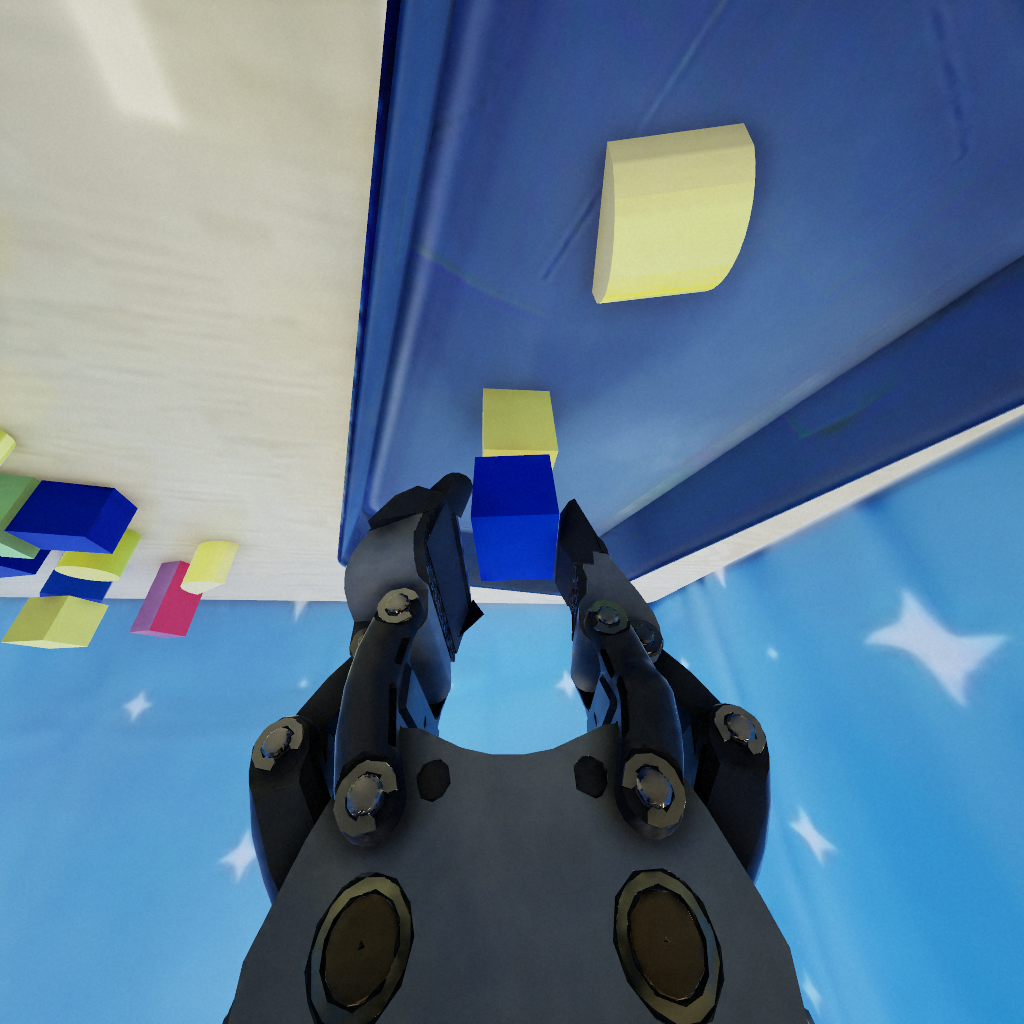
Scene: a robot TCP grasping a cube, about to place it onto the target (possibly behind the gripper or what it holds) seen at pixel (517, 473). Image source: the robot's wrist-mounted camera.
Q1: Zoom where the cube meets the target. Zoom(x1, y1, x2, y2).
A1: zoom(410, 420, 610, 620)
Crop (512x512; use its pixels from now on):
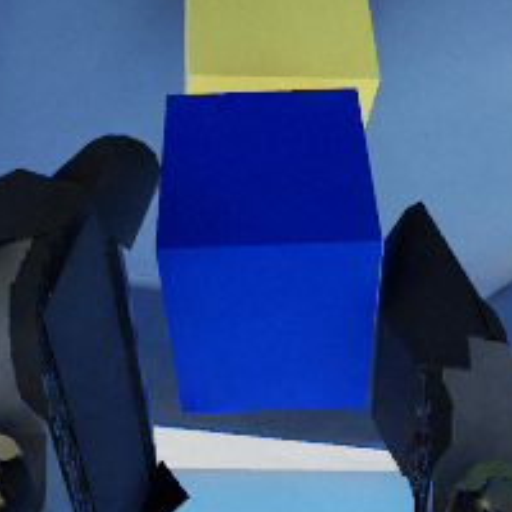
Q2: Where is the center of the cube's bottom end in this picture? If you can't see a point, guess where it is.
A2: [264, 182]
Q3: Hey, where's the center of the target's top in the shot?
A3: [276, 136]
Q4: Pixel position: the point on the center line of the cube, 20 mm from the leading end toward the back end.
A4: [269, 279]
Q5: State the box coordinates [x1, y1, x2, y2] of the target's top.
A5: [185, 74, 381, 186]
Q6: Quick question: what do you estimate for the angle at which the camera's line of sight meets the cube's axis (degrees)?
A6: 43
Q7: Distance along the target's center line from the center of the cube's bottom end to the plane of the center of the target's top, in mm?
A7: 7 mm
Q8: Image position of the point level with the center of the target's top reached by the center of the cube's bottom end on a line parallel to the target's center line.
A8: [263, 147]
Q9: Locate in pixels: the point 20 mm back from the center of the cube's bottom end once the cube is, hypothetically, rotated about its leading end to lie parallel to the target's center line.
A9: [271, 298]
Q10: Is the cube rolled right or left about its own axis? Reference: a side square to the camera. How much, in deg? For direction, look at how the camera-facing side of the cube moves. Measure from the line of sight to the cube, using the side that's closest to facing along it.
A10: 0°
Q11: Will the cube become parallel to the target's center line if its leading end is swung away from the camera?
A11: No
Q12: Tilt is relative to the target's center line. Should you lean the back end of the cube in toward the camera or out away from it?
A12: away
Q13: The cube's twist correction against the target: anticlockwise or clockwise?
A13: The twist correction is clockwise.
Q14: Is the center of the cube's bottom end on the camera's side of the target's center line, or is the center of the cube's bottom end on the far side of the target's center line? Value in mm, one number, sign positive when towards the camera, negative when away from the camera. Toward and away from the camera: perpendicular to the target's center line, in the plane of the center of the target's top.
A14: -3
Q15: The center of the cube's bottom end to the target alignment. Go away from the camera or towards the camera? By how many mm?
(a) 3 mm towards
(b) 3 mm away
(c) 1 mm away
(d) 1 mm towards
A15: a
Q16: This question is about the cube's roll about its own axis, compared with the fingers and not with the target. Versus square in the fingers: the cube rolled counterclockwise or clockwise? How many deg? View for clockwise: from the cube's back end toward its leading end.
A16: 0°
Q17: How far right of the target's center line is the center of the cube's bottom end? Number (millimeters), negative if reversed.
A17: -2
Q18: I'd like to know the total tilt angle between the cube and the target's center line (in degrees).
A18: 14
